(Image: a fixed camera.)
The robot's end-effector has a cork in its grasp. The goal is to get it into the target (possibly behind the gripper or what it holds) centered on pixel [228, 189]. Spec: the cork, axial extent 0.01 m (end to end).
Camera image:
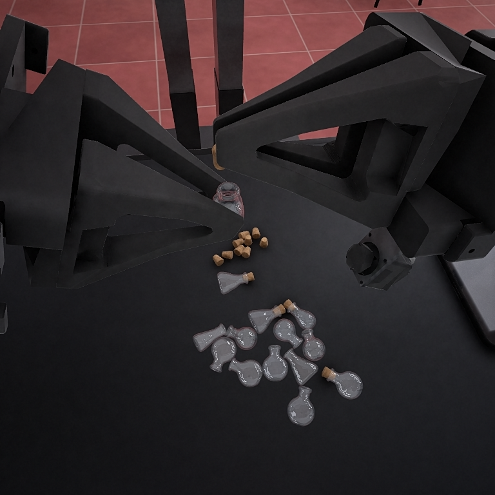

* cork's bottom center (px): [220, 166]
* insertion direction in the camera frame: [-0.03, 0.53, 0.85]
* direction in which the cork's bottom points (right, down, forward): [-0.16, 0.54, 0.82]
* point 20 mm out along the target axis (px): [227, 156]
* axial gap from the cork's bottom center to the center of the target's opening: 12.6 mm
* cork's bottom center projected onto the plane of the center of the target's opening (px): [221, 186]

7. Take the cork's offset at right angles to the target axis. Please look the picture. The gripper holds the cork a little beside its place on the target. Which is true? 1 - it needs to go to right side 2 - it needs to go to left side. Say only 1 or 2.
1

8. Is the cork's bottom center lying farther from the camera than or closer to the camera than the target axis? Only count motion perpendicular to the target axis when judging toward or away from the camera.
farther

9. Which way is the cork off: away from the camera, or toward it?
away
